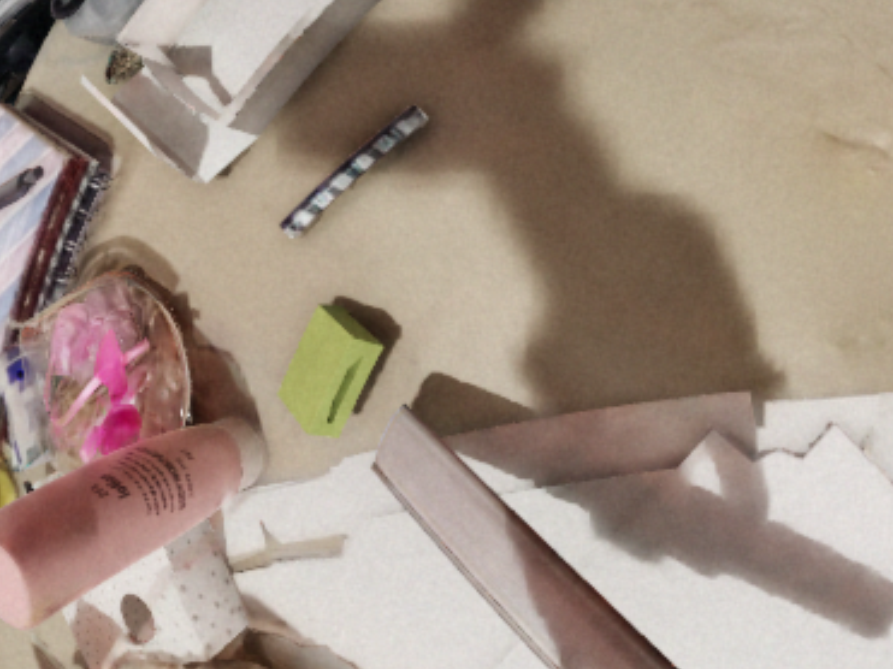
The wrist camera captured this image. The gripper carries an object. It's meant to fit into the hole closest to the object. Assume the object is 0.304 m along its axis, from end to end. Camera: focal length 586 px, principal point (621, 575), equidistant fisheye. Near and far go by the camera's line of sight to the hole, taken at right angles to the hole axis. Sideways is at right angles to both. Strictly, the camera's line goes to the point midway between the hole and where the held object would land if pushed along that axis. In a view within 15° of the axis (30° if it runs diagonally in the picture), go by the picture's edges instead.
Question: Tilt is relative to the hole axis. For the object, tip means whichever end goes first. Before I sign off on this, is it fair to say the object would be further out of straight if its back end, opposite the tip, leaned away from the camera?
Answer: No

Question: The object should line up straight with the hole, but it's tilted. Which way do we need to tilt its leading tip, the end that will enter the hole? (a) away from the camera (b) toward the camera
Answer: b

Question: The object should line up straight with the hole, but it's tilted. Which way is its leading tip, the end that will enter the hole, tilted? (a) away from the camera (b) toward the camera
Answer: a

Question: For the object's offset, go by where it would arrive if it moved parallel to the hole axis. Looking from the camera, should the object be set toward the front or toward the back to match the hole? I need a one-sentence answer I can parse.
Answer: It should be set toward the front.

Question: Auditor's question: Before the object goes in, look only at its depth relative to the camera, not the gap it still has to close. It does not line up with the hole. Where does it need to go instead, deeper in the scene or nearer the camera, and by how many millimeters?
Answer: Nearer the camera, 10 mm

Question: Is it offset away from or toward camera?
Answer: Away
